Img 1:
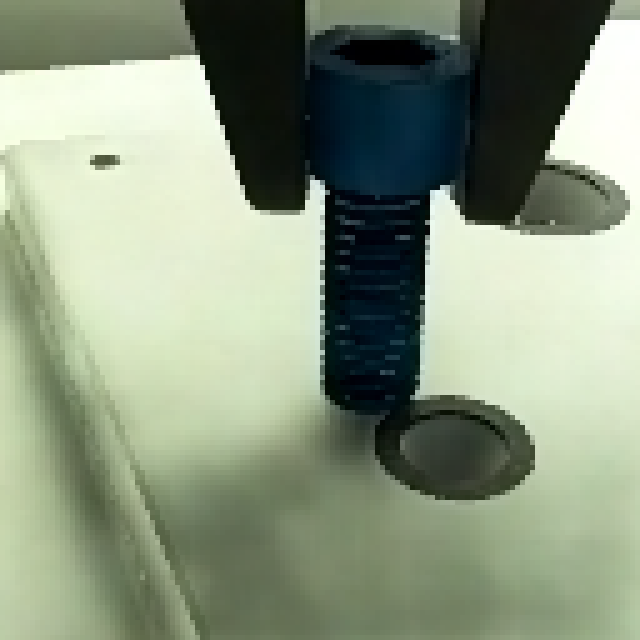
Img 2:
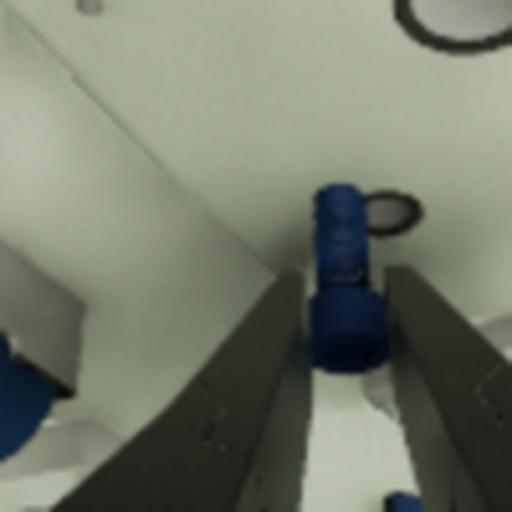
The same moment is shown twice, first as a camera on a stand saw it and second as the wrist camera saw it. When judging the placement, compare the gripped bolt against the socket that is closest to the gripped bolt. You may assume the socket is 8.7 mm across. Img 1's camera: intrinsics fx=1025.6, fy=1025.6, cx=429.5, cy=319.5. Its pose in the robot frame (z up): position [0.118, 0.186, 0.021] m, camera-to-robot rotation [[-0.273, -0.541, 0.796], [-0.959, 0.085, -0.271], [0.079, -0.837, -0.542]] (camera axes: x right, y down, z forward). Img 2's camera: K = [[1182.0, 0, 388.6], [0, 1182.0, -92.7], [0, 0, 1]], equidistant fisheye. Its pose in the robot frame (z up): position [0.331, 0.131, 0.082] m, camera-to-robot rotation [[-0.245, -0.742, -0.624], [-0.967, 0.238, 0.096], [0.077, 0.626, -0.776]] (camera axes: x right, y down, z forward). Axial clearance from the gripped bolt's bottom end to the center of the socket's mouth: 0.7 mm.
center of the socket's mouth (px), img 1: (454, 444)
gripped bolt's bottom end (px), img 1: (370, 388)
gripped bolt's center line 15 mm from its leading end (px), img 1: (379, 230)
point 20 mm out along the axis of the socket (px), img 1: (481, 223)
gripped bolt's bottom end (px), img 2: (339, 198)
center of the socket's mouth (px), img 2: (383, 215)
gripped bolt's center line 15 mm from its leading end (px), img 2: (344, 276)
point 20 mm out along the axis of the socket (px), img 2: (393, 319)
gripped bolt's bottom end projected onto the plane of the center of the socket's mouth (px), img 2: (339, 195)
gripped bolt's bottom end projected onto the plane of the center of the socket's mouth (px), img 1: (369, 394)
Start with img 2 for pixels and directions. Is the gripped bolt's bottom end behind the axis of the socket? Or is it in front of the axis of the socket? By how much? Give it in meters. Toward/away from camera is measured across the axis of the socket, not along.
0.0063 m in front
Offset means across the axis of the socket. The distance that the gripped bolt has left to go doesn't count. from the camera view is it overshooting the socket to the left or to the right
to the left
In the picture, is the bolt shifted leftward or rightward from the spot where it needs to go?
It's shifted leftward.
